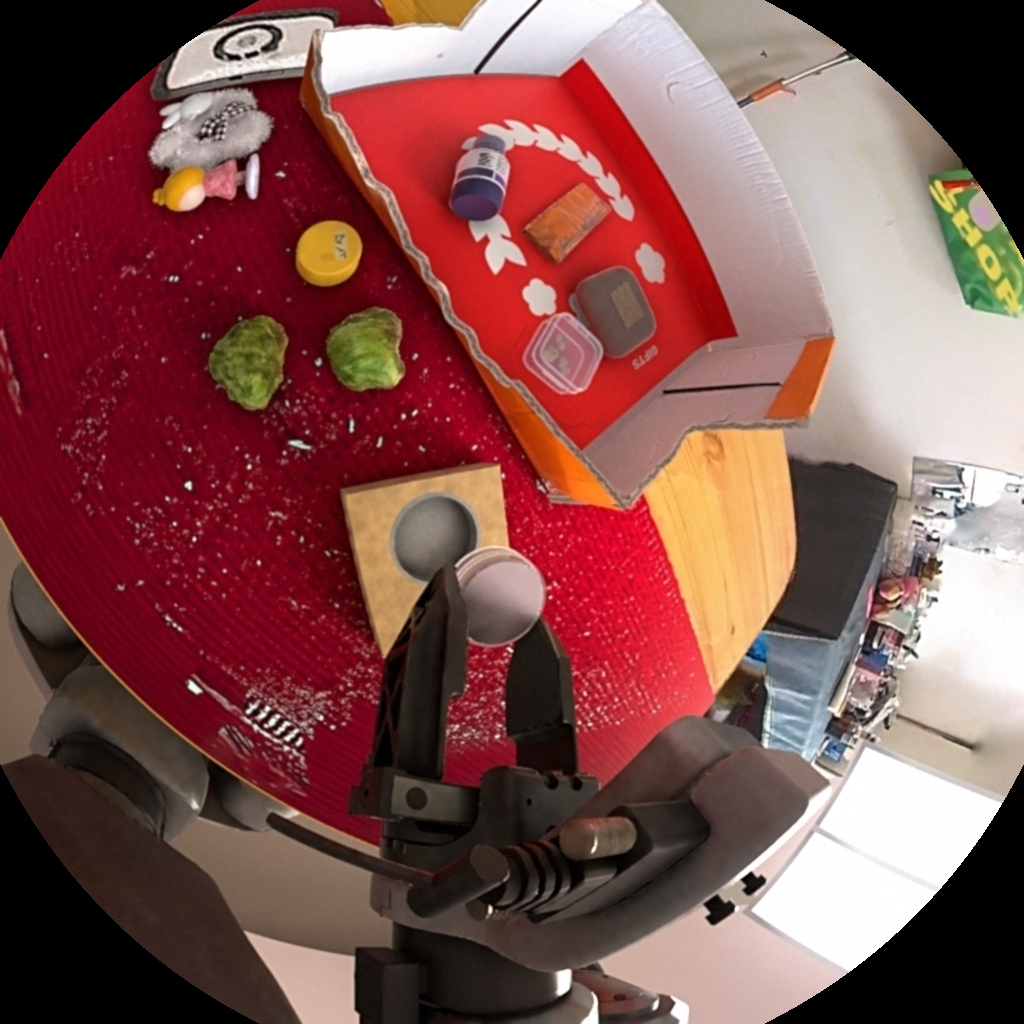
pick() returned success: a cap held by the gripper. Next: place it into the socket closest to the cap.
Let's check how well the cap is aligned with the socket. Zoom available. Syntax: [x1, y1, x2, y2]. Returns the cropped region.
[300, 420, 560, 680]
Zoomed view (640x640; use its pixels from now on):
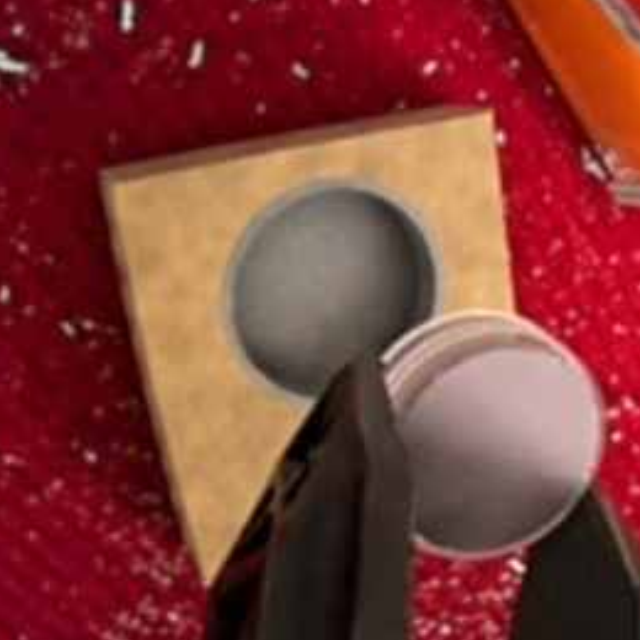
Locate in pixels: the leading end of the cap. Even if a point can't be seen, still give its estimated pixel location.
(464, 418)
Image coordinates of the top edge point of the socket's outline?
(332, 187)
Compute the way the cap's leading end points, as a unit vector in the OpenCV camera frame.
[-0.42, -0.24, 0.88]
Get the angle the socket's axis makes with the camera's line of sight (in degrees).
23 degrees
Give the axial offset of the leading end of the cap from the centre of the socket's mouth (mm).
36 mm
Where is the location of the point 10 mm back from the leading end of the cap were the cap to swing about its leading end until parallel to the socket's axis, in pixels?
(492, 440)
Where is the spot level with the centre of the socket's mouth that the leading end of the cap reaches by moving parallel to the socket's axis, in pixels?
(384, 357)
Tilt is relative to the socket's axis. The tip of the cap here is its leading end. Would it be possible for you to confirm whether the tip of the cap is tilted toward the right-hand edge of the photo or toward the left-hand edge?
It is tilted toward the right-hand edge.
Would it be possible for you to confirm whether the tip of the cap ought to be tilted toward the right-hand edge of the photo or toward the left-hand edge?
It ought to be tilted toward the left-hand edge.
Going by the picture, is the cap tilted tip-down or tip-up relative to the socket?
tip-up
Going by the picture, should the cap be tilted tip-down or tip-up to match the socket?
tip-down
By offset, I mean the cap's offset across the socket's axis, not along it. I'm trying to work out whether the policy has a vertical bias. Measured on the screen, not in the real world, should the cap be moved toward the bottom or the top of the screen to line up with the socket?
Top
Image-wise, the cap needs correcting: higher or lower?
Higher
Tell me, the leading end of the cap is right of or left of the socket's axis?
right
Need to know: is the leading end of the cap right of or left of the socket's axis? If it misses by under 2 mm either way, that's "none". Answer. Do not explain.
right
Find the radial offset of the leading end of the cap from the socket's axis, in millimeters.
16 mm
